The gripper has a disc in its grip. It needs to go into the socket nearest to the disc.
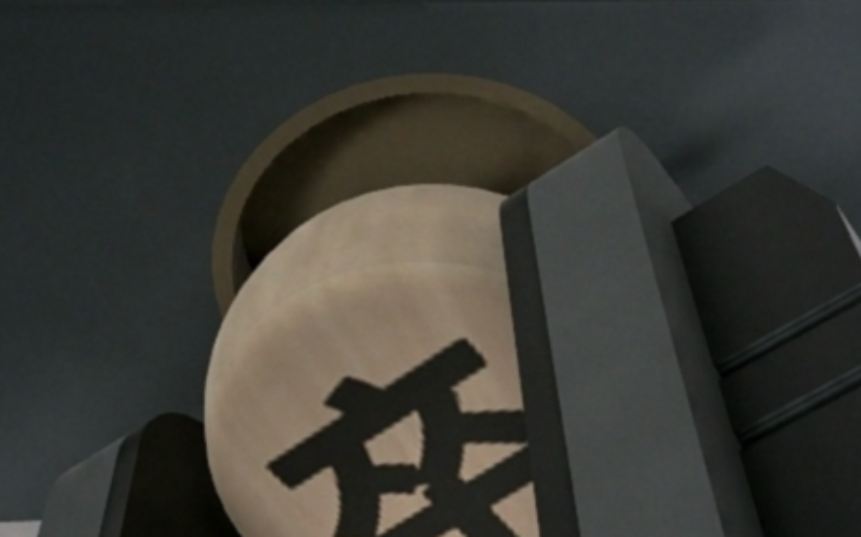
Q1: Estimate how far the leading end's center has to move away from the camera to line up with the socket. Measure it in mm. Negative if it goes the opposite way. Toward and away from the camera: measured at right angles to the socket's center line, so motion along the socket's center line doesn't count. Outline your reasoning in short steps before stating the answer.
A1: Leading end at (439, 357), socket at (431, 274)
Gap along the axis ≈ 10.5 mm
Pushed straight in, it lands at (434, 262)
Its miss has a component of 11.6 px nearer to the camera
Scale that way ≈ 13.31 px/mm
Offset = 11.6 / 13.31 = 0.9 mm
Answer: 0.9
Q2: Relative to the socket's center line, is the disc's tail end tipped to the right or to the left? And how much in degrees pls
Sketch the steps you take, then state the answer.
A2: Leading end at (439, 357)
10 mm back along its center line: (429, 462)
If it were straight, that would be at (446, 467)
The difference has a component of 16.7 px to the left
At about 19.26 px/mm, that's 16.7 / 19.26 = 0.9 mm
Its tail end leans asin(0.9 / 10) = 5° that way, so its leading end points to the right
Answer: 5 degrees left
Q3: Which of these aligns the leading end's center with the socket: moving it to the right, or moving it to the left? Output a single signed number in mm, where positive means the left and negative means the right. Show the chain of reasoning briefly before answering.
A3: Leading end at (439, 357), socket at (431, 274)
Gap along the axis ≈ 10.5 mm
Pushed straight in, it lands at (434, 262)
Its miss has a component of 3.1 px to the right
Scale that way ≈ 15.62 px/mm
Offset = 3.1 / 15.62 = 0.2 mm
Answer: 0.2
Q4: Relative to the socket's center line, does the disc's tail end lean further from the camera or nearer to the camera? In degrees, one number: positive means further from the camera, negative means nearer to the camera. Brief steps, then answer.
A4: If it were straight, the disc would be seen about 35° from end-on
It's seen about 33° from end-on
Its tail end leans 35 - 33 = 2° nearer to the camera, so its leading end points further from the camera
Answer: -2
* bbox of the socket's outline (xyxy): [231, 92, 626, 430]
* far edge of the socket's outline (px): (441, 429)
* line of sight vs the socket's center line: 32 degrees
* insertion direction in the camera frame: [-0.07, -0.57, 0.82]
